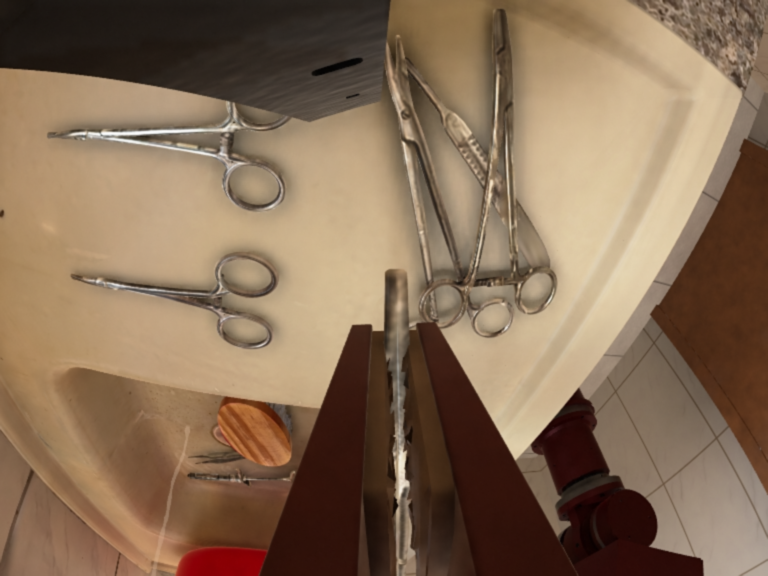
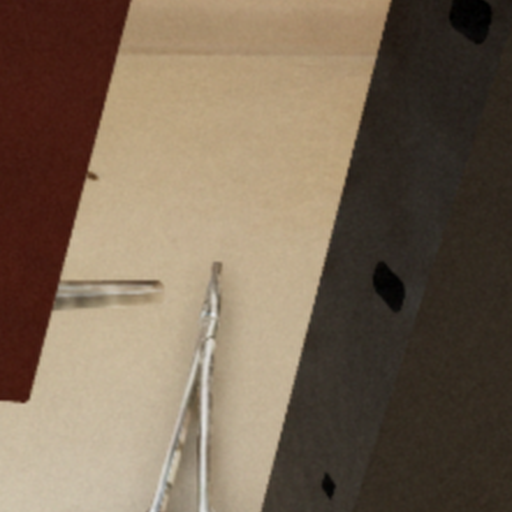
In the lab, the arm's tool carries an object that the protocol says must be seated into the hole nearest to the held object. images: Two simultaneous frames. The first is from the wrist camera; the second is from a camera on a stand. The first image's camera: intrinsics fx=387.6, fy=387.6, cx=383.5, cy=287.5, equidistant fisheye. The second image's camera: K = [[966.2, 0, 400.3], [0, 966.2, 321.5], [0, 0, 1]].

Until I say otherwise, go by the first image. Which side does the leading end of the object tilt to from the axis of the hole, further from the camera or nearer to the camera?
nearer
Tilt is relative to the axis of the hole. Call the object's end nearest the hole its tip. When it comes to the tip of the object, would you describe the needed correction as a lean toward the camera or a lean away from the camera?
Away
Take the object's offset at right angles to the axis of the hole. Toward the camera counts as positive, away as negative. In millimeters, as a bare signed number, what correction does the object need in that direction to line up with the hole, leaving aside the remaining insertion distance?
-2
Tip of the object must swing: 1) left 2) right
1
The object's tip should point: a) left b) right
a
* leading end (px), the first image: (395, 269)
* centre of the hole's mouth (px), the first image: (337, 66)
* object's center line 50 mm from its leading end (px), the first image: (397, 482)
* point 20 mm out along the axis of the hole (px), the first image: (377, 206)
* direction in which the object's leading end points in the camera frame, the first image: [-0.03, -0.89, -0.46]
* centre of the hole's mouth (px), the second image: (388, 286)
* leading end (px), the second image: (164, 292)
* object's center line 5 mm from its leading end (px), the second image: (114, 293)
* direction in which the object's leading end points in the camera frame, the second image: [0.94, -0.04, 0.33]
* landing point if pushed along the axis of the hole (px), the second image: (393, 272)
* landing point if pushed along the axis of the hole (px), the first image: (336, 63)
